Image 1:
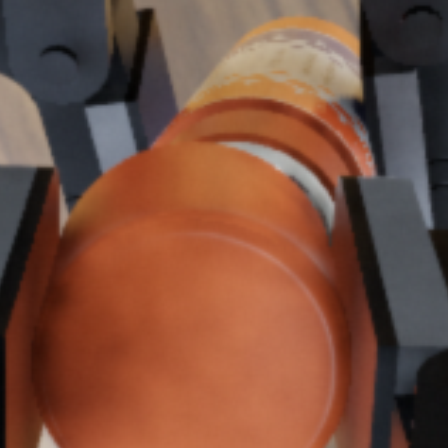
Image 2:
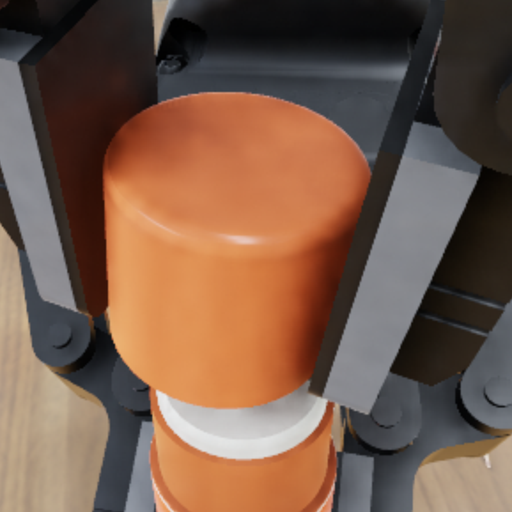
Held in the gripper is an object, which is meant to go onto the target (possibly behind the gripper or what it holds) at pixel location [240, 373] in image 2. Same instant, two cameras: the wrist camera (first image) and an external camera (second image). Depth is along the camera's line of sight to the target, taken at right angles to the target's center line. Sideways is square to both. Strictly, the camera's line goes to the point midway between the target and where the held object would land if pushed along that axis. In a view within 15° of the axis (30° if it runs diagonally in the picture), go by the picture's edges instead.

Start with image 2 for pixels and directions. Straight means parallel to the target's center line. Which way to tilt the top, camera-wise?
Away from the camera.
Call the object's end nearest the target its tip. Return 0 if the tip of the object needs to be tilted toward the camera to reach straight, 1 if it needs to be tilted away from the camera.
0
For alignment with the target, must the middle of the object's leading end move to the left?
no
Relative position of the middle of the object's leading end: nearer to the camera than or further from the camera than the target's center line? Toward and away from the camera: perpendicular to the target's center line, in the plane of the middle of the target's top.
further
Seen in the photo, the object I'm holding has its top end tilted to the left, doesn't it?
No
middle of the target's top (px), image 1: [232, 254]
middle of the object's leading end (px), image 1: [194, 276]
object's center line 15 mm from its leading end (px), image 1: [193, 330]
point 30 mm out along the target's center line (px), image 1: [190, 344]
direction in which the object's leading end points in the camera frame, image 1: [-0.03, -0.19, 0.98]
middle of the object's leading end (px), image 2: [218, 317]
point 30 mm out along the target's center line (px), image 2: [235, 180]
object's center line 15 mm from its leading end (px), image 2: [229, 226]
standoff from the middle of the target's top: 9.5 mm
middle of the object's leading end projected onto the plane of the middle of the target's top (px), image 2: [221, 368]
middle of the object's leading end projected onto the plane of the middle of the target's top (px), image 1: [207, 252]
